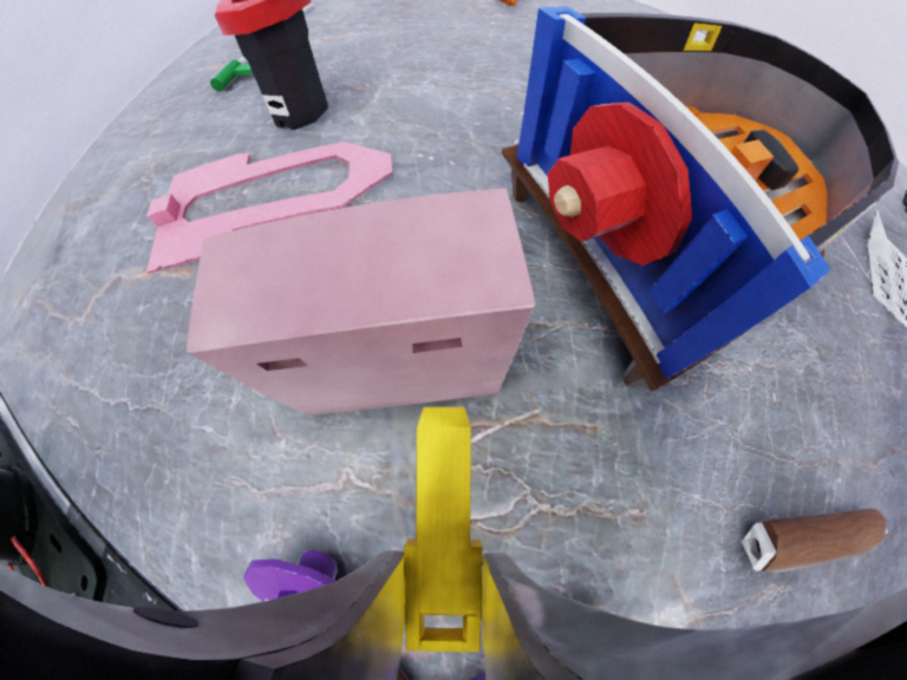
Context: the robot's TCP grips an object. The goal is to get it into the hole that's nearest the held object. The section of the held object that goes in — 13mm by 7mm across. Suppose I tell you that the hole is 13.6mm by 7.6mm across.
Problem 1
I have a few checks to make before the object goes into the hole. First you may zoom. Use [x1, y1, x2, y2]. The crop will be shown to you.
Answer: [200, 260, 570, 630]
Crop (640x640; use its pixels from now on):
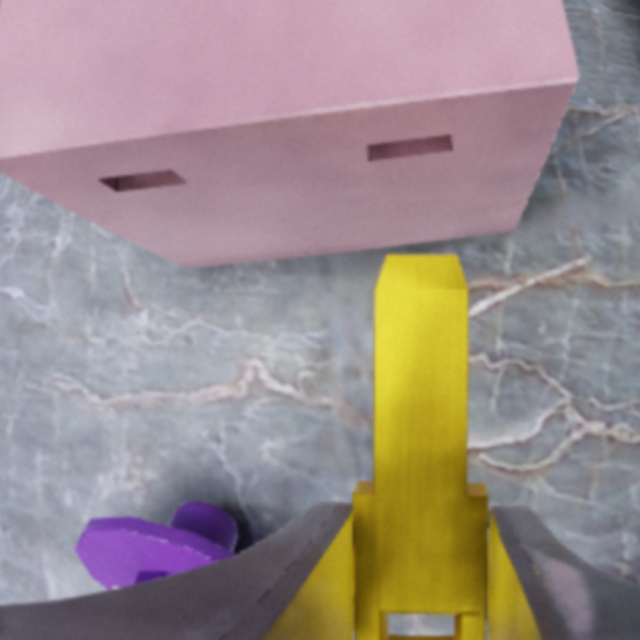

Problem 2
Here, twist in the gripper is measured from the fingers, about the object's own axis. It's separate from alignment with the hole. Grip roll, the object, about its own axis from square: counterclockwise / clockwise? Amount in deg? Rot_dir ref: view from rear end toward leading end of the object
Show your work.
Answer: Across its leading end, its midline runs from (384, 254) to (460, 255)
Square in the fingers, that would run from (384, 254) to (460, 255)
So it's rolled about 0°
Answer: 0°

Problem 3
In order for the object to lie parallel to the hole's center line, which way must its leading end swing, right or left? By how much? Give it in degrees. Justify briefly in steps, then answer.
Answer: Leading end at (422, 254)
50 mm back along its center line: (420, 585)
If it were straight, that would be at (468, 598)
The difference has a component of 46.5 px left
At about 7.04 px/mm, that's 46.5 / 7.04 = 6.6 mm
Its rear end leans asin(6.6 / 50) = 8° that way, so its leading end points right
Answer: 8° left

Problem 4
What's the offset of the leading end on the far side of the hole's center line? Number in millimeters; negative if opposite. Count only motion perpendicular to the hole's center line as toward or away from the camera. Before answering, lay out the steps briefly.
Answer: Leading end at (422, 254), hole at (409, 148)
Gap along the axis ≈ 17.7 mm
Pushed straight in, it lands at (408, 139)
Its miss has a component of 8.7 px closer to the camera
Scale that way ≈ 2.23 px/mm
Offset = 8.7 / 2.23 = 3.9 mm
Answer: -3.9

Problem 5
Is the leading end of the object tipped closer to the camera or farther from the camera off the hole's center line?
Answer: closer

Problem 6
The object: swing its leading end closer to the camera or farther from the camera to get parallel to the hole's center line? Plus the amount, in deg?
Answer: 8° farther

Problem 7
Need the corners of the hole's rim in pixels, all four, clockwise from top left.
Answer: (363, 145), (452, 134), (452, 150), (368, 161)

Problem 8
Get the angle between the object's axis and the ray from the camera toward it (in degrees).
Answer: 87

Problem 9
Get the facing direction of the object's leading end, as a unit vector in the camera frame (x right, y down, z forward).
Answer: [0.01, -0.98, 0.22]
